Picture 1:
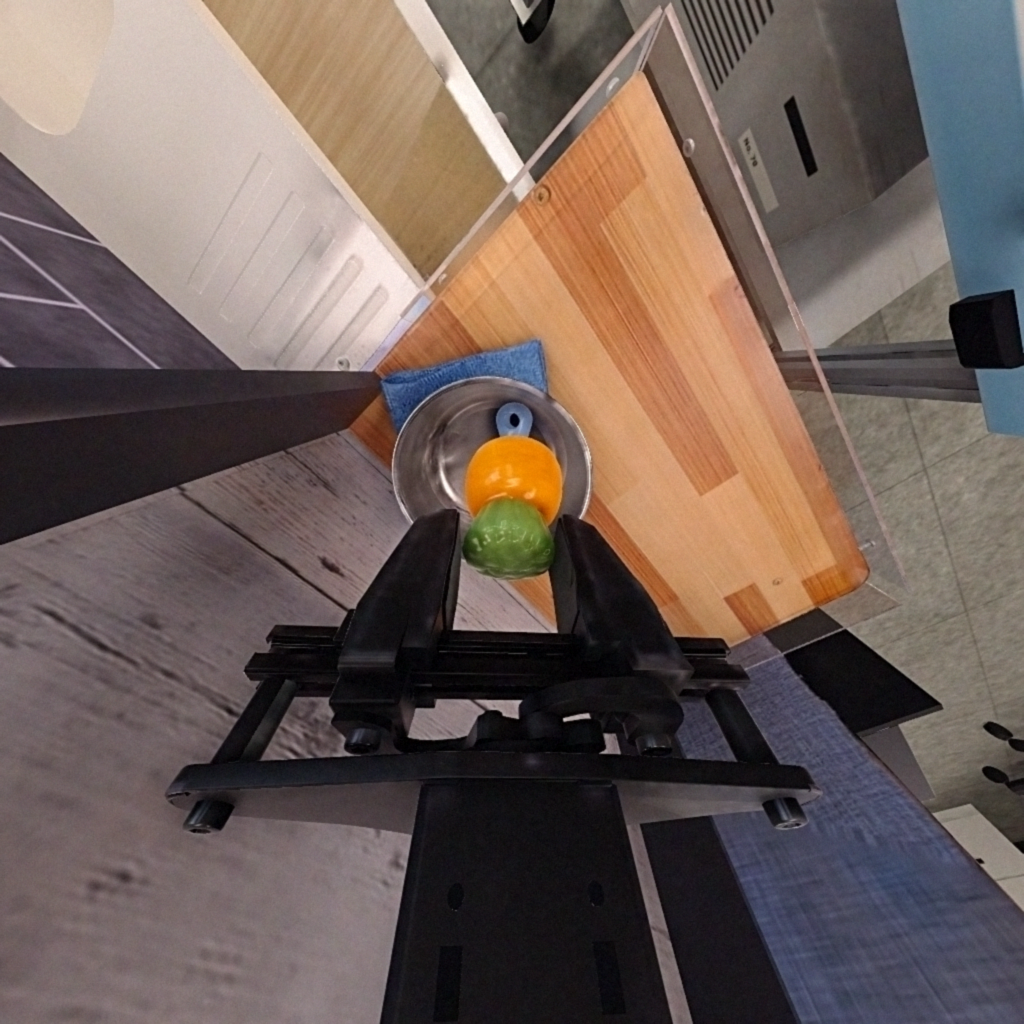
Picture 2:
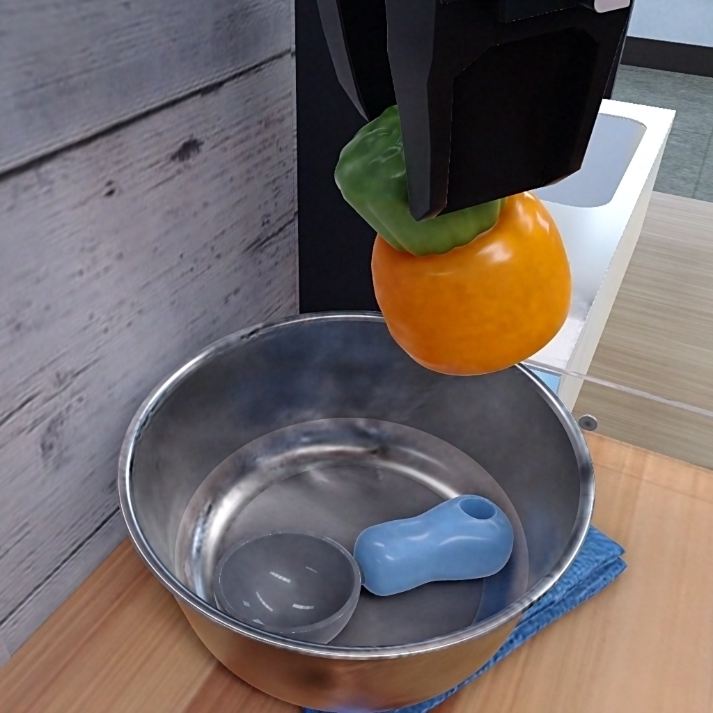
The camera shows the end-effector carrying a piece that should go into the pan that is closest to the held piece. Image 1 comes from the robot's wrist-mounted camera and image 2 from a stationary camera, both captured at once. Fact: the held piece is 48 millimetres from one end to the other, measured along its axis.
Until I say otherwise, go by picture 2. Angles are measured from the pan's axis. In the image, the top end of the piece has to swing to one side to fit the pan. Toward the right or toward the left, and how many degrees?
Toward the right, 22°

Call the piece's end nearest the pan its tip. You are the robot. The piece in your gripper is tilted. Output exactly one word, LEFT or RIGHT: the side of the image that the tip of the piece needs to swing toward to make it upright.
LEFT

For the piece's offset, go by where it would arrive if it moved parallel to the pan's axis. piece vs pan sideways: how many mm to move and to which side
25.5 mm, left

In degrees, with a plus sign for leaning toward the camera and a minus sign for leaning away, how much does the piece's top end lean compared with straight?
+12°
